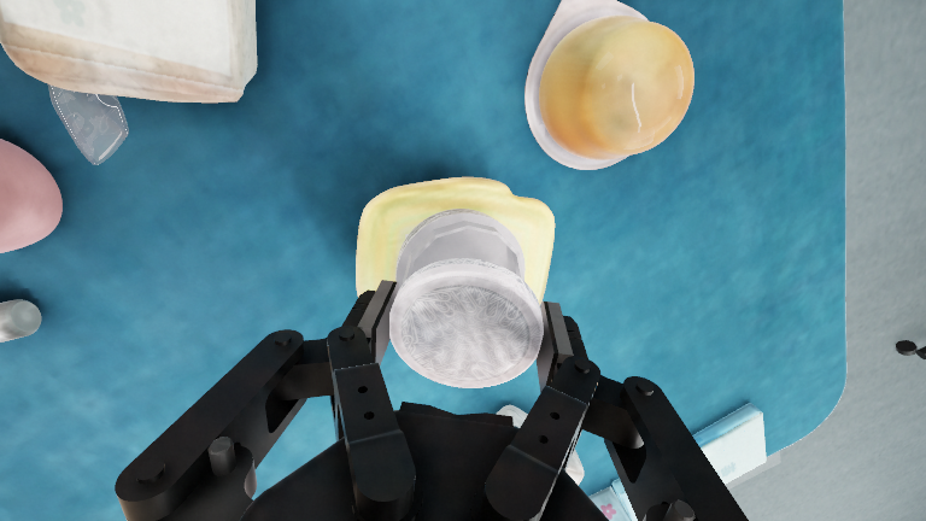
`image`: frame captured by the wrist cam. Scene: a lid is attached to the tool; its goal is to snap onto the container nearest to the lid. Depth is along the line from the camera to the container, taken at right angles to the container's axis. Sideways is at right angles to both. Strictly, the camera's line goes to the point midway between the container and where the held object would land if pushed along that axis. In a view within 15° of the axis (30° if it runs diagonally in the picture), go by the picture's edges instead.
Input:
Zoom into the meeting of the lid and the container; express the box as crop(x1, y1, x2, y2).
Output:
crop(340, 180, 590, 430)
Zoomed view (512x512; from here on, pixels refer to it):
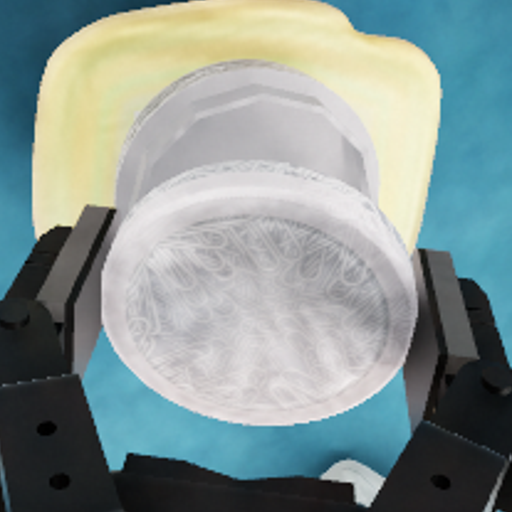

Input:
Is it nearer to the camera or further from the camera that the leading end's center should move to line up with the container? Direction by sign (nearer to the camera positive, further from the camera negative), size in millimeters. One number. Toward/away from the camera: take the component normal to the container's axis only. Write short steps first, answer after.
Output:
Leading end at (259, 288), container at (258, 214)
Gap along the axis ≈ 18.7 mm
Pushed straight on, it lands at (242, 246)
Its miss has a component of 22.6 px further from the camera
Scale that way ≈ 3.93 px/mm
Offset = 22.6 / 3.93 = 5.8 mm
So: 5.8

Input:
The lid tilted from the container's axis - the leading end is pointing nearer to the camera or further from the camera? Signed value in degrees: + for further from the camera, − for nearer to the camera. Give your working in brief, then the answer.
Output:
Leading end at (259, 288)
10 mm back along its center line: (255, 322)
If it were straight, that would be at (270, 314)
The difference has a component of 3.0 px further from the camera
At about 4.3 px/mm, that's 3.0 / 4.3 = 0.7 mm
Its tail end leans asin(0.7 / 10) = 4° that way, so its leading end points nearer to the camera
So: -4

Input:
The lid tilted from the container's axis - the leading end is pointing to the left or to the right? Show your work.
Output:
Leading end at (259, 288)
10 mm back along its center line: (255, 322)
If it were straight, that would be at (270, 314)
The difference has a component of 16.6 px to the left
At about 5.16 px/mm, that's 16.6 / 5.16 = 3.2 mm
Its tail end leans asin(3.2 / 10) = 19° that way, so its leading end points to the right
So: Right

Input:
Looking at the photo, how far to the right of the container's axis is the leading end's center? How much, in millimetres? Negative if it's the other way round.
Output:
-6.2
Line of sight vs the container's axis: 28°
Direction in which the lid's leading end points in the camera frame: [0.08, -0.54, 0.84]
